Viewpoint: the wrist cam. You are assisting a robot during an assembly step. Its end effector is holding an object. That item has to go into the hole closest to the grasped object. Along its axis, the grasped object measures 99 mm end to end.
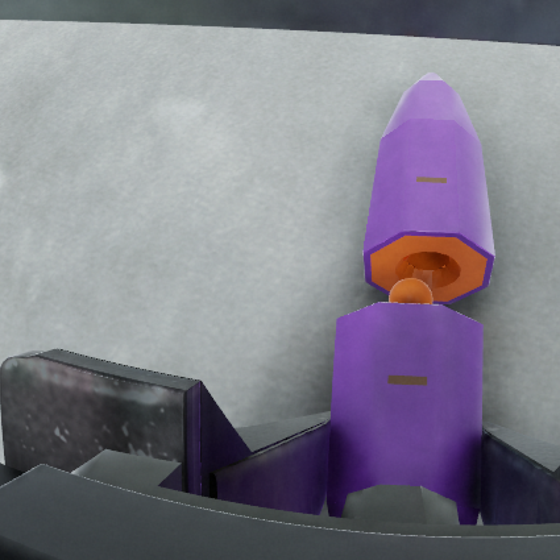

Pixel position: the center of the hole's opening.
[428, 270]

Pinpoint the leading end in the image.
[411, 280]

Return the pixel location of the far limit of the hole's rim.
[427, 287]

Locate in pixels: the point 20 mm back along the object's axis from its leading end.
[408, 352]

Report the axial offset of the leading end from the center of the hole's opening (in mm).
5.4

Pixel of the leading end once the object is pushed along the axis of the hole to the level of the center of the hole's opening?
[412, 263]

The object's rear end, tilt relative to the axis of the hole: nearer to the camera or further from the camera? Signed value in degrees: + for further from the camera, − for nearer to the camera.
4

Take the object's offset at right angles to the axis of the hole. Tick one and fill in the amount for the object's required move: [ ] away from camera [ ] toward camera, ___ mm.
Away from camera, 3.1 mm

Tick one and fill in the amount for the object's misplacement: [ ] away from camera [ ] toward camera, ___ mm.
Toward camera, 3.1 mm

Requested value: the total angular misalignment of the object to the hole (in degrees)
4
